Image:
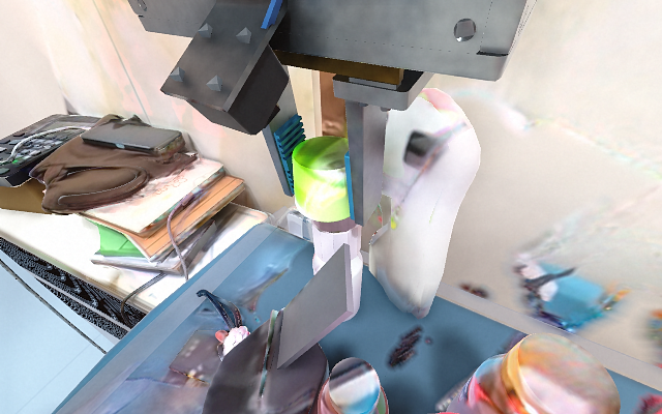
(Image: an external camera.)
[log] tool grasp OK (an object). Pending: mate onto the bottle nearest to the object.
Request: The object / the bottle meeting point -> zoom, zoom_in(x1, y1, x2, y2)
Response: zoom_in(260, 110, 430, 280)
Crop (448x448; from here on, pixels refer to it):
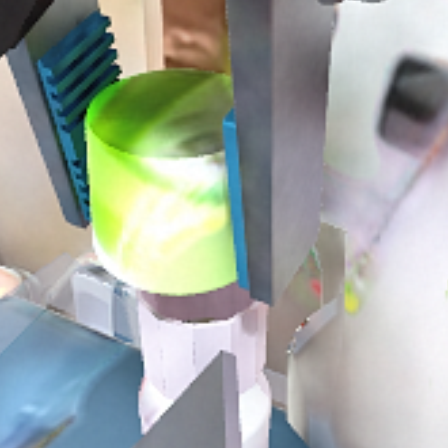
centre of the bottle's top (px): (200, 279)
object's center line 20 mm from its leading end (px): (177, 165)
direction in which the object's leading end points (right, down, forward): [0.03, 0.75, 0.66]
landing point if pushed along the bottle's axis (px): (183, 297)
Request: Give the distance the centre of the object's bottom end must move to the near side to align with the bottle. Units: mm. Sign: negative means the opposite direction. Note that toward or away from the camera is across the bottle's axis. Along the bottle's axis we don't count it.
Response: -6.3
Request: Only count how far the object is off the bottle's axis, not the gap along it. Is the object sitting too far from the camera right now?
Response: No
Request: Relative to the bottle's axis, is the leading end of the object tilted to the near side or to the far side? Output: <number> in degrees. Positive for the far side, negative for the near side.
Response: 0
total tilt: 0°
